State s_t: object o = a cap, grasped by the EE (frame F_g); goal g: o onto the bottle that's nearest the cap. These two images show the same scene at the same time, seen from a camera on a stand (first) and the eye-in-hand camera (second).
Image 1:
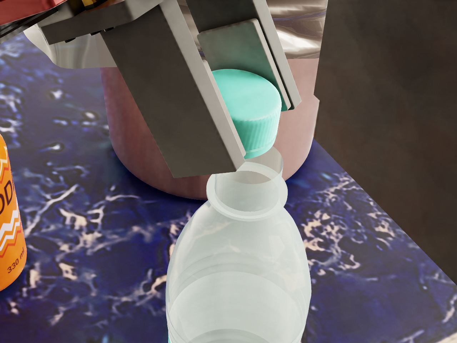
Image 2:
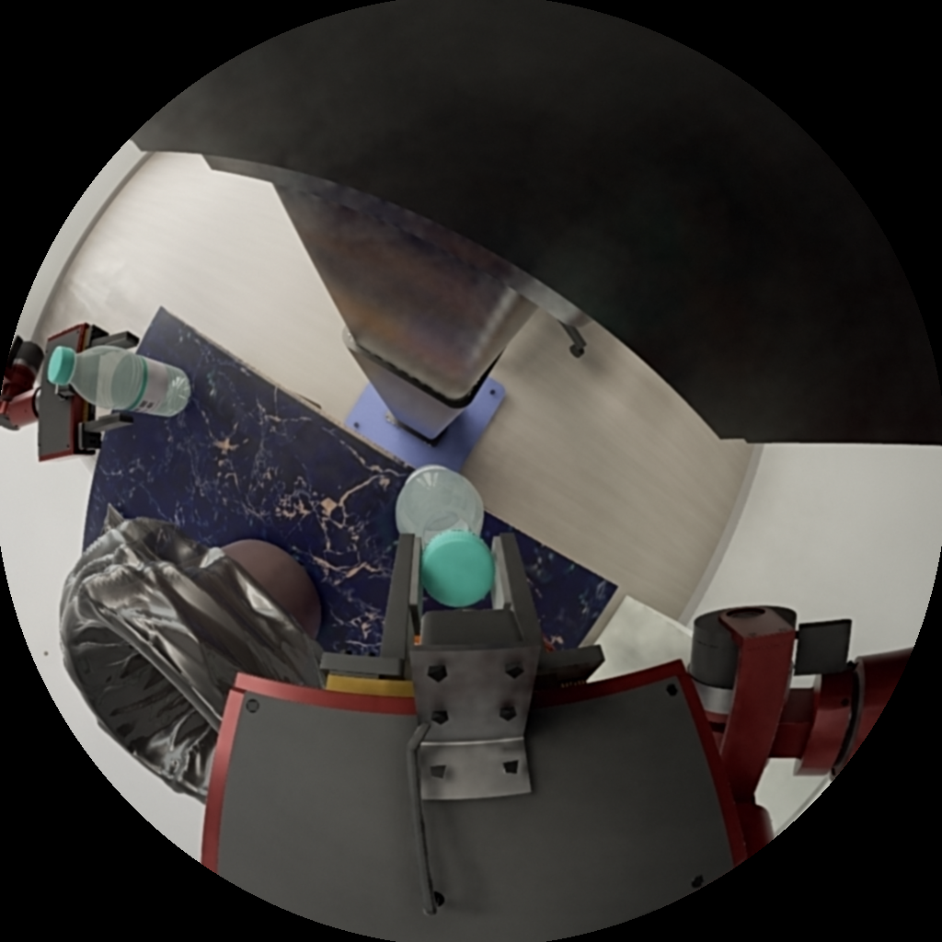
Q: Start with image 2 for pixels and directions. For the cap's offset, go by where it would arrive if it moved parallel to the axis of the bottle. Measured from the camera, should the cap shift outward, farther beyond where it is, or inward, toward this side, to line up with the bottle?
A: Inward
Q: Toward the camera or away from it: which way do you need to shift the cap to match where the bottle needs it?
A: Toward
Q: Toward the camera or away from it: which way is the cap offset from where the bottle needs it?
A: Away
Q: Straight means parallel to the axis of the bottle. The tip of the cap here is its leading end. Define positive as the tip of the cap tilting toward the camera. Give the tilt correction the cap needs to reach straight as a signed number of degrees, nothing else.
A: 4.7
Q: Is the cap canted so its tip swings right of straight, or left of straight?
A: Right
